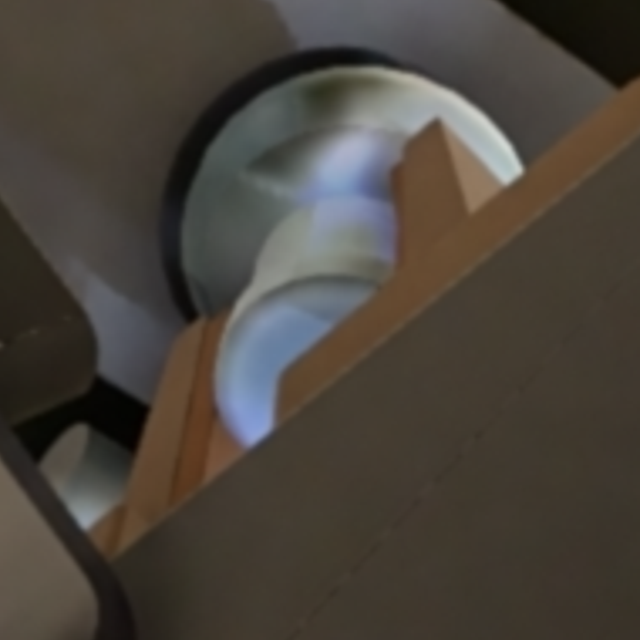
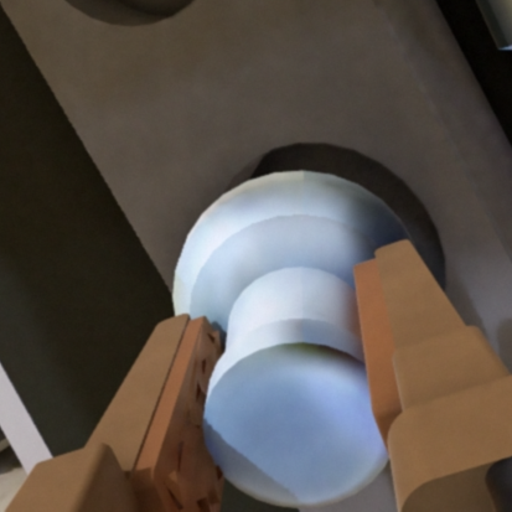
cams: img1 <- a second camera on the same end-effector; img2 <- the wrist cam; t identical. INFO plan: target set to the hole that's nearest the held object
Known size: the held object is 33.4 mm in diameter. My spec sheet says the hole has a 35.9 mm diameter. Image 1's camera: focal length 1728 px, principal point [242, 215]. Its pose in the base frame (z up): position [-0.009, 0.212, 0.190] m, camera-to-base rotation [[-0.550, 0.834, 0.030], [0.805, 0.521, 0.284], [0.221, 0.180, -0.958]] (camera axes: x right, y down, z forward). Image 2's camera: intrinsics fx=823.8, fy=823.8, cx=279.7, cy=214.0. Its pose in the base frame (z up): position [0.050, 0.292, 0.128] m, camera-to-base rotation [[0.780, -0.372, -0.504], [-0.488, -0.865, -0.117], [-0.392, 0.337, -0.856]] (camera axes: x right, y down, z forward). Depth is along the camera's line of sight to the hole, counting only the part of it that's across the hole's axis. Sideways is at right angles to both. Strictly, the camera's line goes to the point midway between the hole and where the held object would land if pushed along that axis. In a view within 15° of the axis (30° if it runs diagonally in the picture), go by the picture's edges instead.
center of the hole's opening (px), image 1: [334, 224]
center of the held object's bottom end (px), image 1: [360, 235]
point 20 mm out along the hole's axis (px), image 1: [395, 265]
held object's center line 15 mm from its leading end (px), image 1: [350, 297]
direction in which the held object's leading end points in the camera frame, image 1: [0.12, -0.35, 0.93]
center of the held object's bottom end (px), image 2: [298, 287]
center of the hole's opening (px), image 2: [322, 262]
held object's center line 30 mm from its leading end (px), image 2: [299, 411]
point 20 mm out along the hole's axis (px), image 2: [266, 324]
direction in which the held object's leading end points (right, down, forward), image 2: [0.02, -0.34, 0.94]
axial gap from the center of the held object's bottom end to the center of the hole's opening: 0.8 cm
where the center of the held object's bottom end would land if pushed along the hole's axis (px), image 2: [320, 264]
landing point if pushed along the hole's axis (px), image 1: [336, 219]

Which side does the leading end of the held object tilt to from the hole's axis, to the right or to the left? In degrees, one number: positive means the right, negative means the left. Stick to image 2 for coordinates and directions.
-17

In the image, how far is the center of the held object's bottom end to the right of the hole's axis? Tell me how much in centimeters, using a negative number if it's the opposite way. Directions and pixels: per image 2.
0.0

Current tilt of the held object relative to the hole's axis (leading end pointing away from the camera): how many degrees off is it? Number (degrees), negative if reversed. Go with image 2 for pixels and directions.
15

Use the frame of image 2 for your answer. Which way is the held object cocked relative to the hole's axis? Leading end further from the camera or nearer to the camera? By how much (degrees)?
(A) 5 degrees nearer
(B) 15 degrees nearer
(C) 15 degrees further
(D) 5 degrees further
C
